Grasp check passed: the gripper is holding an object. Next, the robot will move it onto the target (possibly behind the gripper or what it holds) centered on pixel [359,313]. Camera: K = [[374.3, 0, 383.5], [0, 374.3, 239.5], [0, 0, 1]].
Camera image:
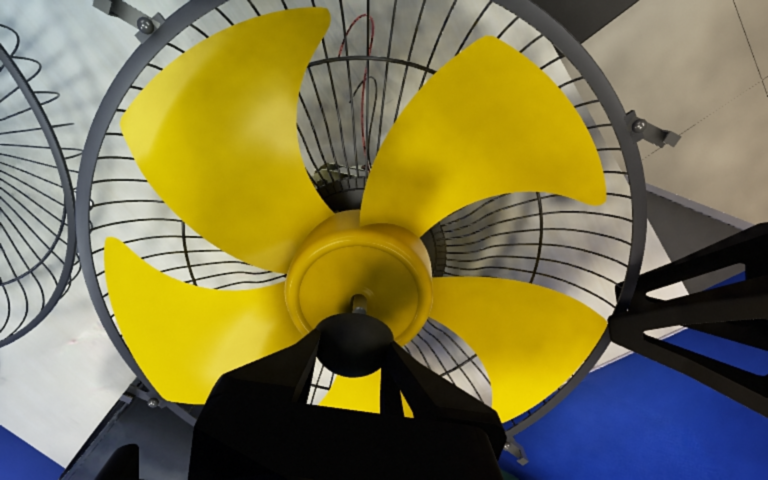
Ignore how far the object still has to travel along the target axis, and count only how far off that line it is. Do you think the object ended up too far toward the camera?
No
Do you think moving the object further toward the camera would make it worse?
No
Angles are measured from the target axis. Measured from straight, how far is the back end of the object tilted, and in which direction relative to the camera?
17°, away from the camera
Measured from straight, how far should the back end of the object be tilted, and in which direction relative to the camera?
17°, toward the camera
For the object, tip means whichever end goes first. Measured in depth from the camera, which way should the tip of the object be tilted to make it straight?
Away from the camera
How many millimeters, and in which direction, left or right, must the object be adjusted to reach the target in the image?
1.6 mm, right
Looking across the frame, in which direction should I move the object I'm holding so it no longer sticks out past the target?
To the right.
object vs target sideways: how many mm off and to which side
1.6 mm, left
